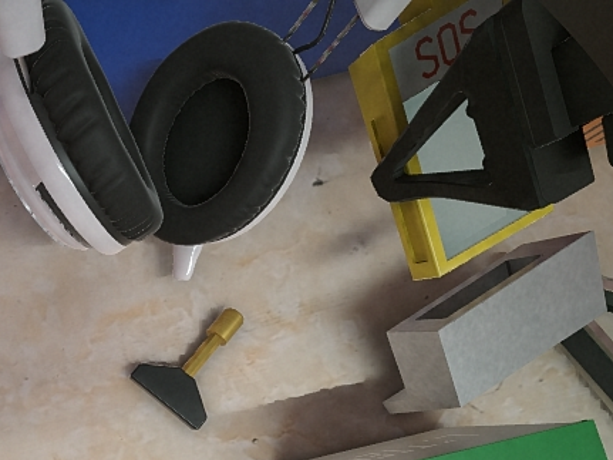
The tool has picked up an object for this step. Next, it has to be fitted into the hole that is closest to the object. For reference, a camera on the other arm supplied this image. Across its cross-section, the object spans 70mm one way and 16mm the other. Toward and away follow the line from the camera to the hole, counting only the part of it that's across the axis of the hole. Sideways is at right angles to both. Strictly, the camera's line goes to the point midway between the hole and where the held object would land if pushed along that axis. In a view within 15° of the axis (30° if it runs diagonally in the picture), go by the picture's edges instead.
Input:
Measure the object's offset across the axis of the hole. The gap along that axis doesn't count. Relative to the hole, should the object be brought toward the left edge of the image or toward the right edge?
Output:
It should be brought toward the left edge.
